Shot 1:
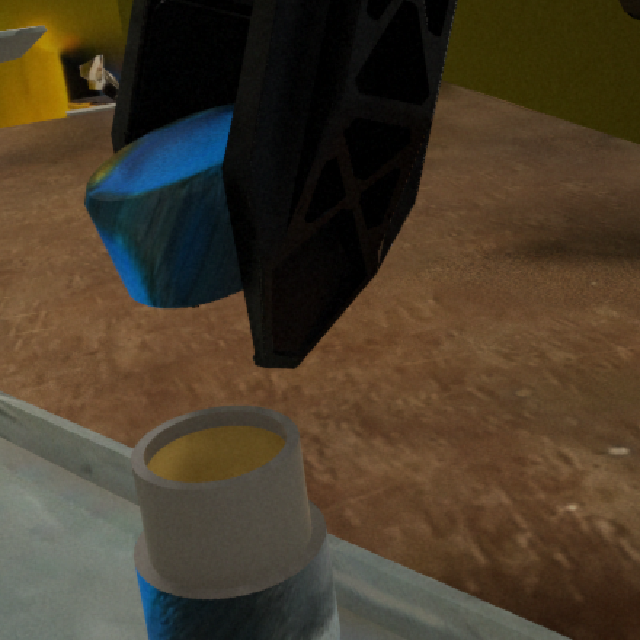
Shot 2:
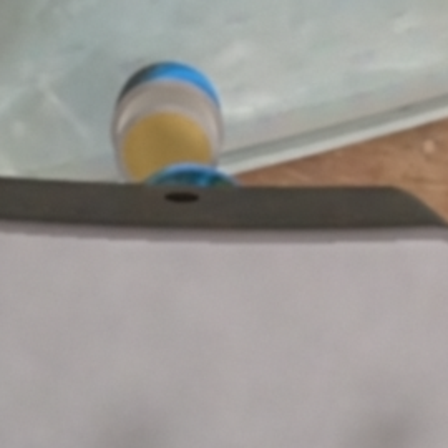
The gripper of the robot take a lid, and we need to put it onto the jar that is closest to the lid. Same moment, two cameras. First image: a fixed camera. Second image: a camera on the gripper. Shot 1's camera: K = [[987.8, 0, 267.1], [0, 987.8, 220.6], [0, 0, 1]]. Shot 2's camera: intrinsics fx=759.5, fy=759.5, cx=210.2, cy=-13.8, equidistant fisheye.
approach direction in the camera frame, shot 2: [-0.05, -0.13, 0.99]
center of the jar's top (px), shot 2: (166, 154)

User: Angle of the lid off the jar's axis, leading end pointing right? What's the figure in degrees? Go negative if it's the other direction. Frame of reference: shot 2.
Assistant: 0
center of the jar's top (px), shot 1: (215, 444)

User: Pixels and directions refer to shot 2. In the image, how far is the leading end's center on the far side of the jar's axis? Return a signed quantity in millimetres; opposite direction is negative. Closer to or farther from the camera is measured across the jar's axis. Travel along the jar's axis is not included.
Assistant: 9.3

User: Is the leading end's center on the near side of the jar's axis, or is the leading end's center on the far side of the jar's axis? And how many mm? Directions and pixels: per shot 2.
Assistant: 9.3 mm to the far side

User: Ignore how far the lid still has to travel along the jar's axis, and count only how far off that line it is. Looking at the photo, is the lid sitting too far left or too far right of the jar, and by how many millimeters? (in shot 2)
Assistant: Too far right, 5.2 mm

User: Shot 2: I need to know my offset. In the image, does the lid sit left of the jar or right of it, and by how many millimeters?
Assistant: Right of it, 5.2 mm
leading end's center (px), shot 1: (224, 250)
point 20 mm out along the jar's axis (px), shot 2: (165, 184)

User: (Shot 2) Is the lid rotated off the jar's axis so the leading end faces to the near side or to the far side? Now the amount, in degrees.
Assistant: 16° to the far side

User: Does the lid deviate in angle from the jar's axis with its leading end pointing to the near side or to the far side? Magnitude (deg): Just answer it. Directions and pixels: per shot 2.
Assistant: 16° to the far side
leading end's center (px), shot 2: (189, 236)
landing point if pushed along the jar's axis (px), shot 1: (248, 414)
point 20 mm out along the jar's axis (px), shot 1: (196, 327)
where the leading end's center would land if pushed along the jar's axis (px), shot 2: (187, 187)
